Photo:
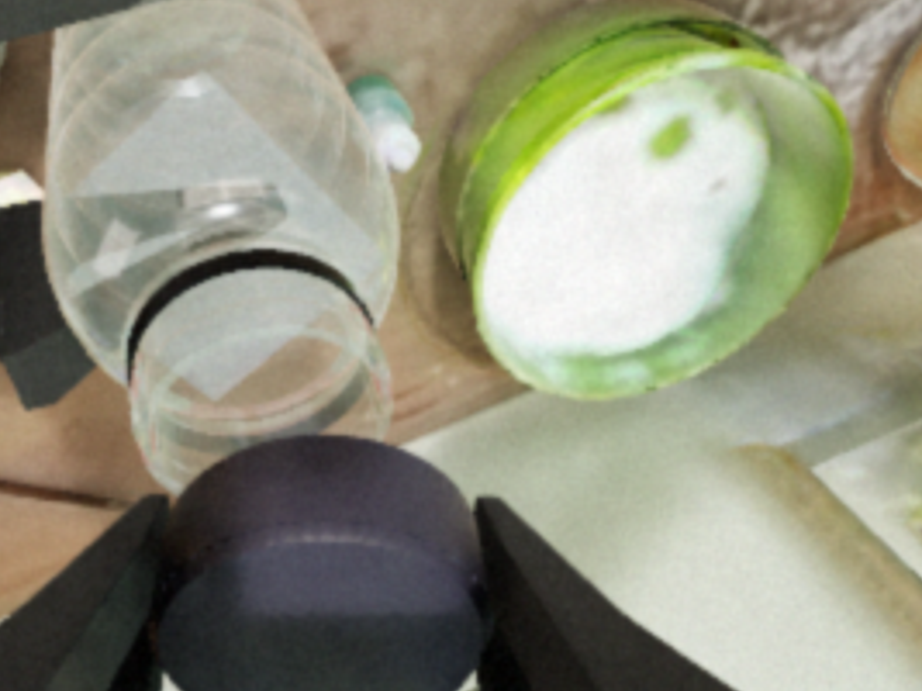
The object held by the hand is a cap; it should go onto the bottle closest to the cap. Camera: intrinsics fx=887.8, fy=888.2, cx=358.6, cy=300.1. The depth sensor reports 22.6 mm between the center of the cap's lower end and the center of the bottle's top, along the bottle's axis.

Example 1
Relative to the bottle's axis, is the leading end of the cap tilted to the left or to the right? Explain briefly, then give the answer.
Leading end at (321, 549)
10 mm back along its center line: (321, 619)
If it were straight, that would be at (339, 619)
The difference has a component of 17.1 px to the left
At about 8.77 px/mm, that's 17.1 / 8.77 = 1.9 mm
Its back end leans asin(1.9 / 10) = 11° that way, so its leading end points to the right
Answer: right
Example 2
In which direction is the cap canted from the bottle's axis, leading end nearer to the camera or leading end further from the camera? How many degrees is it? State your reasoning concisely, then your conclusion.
If it were straight, the cap would be seen about 54° from end-on
It's seen about 50° from end-on
Its back end leans 54 - 50 = 4° nearer to the camera, so its leading end points further from the camera
Answer: 4° further
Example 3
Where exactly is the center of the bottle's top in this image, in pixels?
(269, 426)
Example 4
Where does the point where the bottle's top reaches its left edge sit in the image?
(141, 458)
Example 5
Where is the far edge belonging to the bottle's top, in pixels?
(289, 507)
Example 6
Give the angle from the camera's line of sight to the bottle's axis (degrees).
46
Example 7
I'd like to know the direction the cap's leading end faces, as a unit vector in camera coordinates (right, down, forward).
[-0.03, -0.57, 0.82]
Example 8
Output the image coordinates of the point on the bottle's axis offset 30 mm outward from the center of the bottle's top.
(309, 606)
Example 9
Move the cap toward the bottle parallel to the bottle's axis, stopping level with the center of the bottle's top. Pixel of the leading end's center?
(290, 422)
